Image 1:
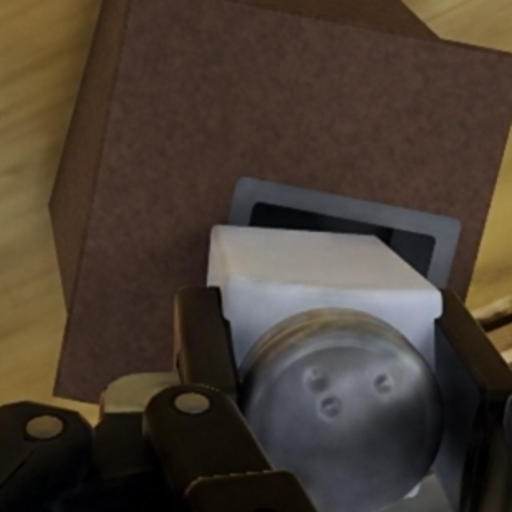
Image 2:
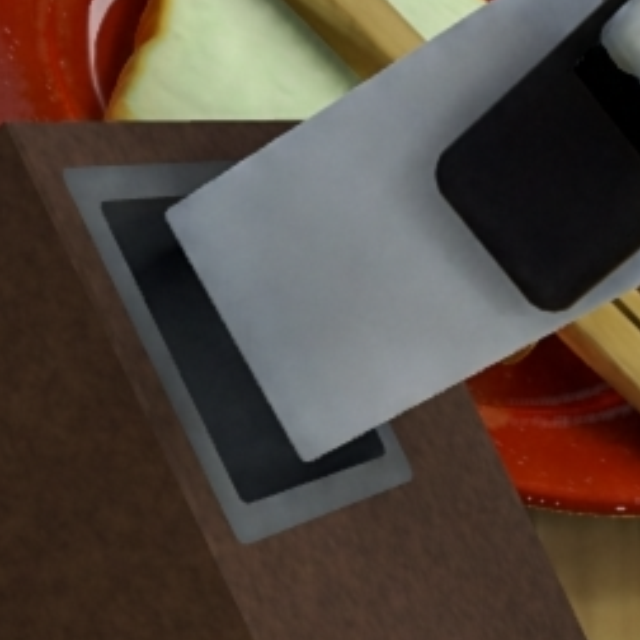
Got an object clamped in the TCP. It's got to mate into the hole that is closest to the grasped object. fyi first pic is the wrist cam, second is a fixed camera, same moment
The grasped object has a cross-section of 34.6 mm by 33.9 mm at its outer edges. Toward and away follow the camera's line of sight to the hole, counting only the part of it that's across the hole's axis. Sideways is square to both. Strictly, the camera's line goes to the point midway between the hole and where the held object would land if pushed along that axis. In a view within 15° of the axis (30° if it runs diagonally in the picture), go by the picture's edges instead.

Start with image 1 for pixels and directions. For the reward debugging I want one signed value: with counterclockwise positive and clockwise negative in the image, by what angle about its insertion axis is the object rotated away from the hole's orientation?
7°
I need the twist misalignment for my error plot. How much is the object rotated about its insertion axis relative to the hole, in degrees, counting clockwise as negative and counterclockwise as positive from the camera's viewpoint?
7°
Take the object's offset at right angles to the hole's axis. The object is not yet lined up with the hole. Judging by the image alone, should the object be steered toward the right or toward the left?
Toward the right
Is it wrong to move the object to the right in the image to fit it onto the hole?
No
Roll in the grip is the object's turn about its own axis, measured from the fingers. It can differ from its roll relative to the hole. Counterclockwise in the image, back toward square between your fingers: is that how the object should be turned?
Yes
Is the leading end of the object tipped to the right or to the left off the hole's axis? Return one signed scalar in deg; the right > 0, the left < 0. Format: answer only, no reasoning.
0
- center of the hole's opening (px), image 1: (324, 309)
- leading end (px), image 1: (286, 311)
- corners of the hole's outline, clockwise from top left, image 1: (254, 200), (437, 236), (392, 414), (214, 380)
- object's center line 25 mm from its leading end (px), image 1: (302, 345)
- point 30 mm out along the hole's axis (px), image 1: (351, 349)
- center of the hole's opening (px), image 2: (253, 337)
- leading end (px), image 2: (290, 312)
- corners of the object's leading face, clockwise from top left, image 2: (159, 213), (279, 173), (403, 399), (301, 466)
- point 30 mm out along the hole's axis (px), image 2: (444, 224)
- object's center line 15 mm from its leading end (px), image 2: (381, 258)
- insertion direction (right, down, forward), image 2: [-0.79, 0.36, 0.49]
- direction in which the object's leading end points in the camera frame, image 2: [-0.79, 0.37, 0.48]
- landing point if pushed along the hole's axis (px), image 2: (278, 319)
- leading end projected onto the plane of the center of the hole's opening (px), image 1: (285, 309)
